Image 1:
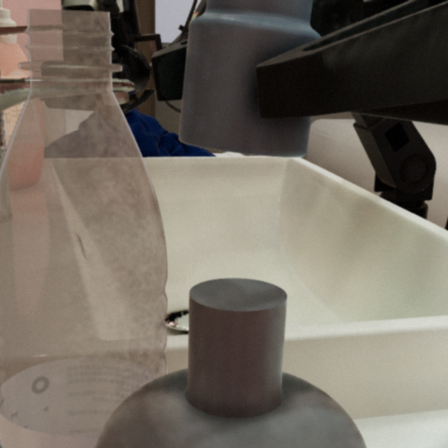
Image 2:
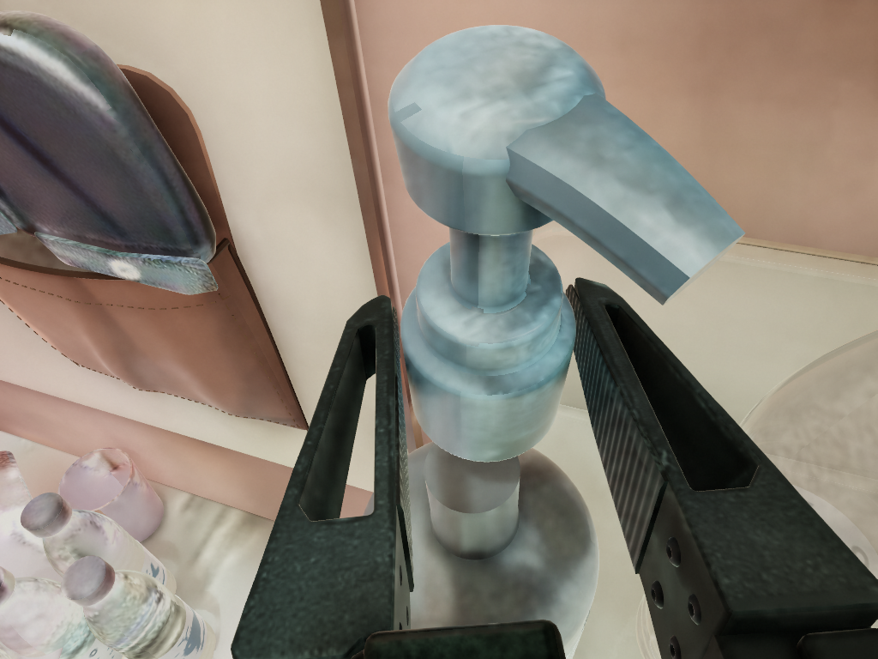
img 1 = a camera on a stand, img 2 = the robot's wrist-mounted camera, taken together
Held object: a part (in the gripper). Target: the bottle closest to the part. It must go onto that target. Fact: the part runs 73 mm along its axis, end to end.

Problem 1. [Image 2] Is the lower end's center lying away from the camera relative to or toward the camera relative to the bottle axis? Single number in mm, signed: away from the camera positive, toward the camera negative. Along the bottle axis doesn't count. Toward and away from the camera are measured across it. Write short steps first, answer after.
Image 2: lower end at x=484, y=394, bottle at x=471, y=468
Image 1: lower end at x=242, y=148, bottle at x=238, y=293
Let g be the gap along the axis, d the offset away from image 2's camera, and s the offset to the right in image 2
s ≈ 3.4 mm
In image 2 it looks 14.4 mm out along the axis: 0.48 g + 0.88 d - 0.02 s = 14.4
In image 1 it looks 33.2 mm out along the axis: 0.94 g - 0.19 d + 0.28 s = 33.2
Solving: g = 33.9 mm, d = -2.0 mm
Final answer: -2.0
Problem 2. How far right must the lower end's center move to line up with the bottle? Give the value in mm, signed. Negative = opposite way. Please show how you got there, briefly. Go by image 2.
Lower end at x=484, y=394, bottle at x=471, y=468
Gap along the axis ≈ 33.9 mm
Pushed straight on, it lands at x=486, y=474
Its miss has a component of 14.0 px right
Scale that way ≈ 4.09 px/mm
Offset = 14.0 / 4.09 = 3.4 mm
Final answer: -3.4
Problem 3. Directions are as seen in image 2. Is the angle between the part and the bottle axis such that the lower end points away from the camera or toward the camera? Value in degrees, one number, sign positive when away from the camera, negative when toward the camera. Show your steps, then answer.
Lower end at x=484, y=394
50 mm back along its center line: x=491, y=216
If it were straight, that would be at x=481, y=189
The difference has a component of 25.6 px toward the camera
At about 4.47 px/mm, that's 25.6 / 4.47 = 5.7 mm
Its top leans asin(5.7 / 50) = 7° that way, so its lower end points away from the camera
Final answer: 7
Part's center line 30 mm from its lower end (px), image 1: x=258, y=10
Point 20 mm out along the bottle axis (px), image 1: x=241, y=212
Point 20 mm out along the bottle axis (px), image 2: x=469, y=423
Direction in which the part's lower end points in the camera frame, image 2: [0.04, 0.57, 0.82]
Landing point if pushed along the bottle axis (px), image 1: x=236, y=288
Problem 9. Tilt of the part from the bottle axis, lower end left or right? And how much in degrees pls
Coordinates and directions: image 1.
Left, 5 deg
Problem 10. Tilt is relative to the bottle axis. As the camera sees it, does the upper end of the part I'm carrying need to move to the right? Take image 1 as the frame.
No
